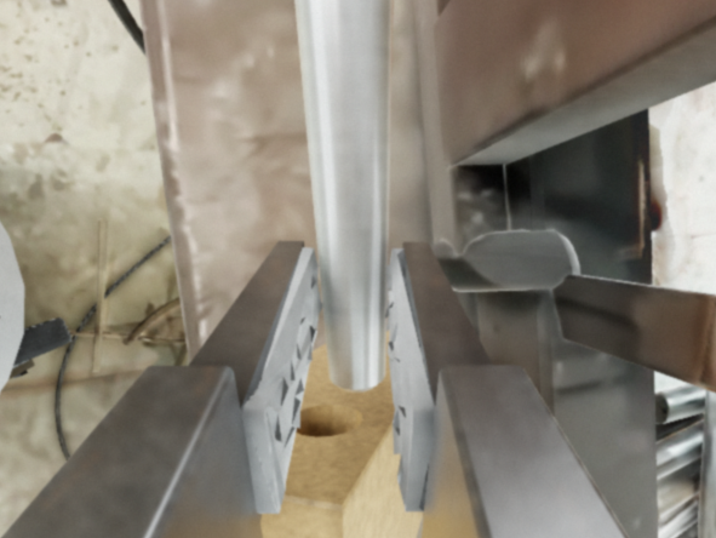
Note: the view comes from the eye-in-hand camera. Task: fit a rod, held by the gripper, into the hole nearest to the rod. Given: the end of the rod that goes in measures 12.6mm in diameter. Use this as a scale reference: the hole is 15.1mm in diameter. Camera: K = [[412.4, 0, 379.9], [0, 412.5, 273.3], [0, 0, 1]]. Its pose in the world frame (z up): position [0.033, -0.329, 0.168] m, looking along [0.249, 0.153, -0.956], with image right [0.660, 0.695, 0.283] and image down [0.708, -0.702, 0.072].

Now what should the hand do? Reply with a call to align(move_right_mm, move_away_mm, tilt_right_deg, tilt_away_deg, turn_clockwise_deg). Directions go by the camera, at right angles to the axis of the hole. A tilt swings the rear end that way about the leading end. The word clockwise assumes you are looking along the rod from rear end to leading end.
align(-6.6, 3.3, 1, 14, 0)
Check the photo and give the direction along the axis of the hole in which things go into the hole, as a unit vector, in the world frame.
[0.74, -0.68, 0.00]
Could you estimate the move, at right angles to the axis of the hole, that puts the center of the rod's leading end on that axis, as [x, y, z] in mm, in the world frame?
[-4.0, -4.4, -4.4]
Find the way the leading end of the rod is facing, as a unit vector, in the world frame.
[0.76, -0.61, -0.24]
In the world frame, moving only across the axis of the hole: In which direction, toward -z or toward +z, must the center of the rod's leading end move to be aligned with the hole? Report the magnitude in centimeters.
0.44 cm -z
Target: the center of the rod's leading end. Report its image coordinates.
[357, 379]
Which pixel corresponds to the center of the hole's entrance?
[325, 419]
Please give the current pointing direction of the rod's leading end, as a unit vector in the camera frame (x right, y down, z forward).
[0.01, 0.95, 0.32]
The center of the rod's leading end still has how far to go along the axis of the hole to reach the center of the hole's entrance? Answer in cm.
0.91 cm
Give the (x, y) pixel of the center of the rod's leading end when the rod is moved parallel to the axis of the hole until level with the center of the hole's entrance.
[358, 424]
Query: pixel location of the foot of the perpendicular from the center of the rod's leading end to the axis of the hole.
[324, 376]
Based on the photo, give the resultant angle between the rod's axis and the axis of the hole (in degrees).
14
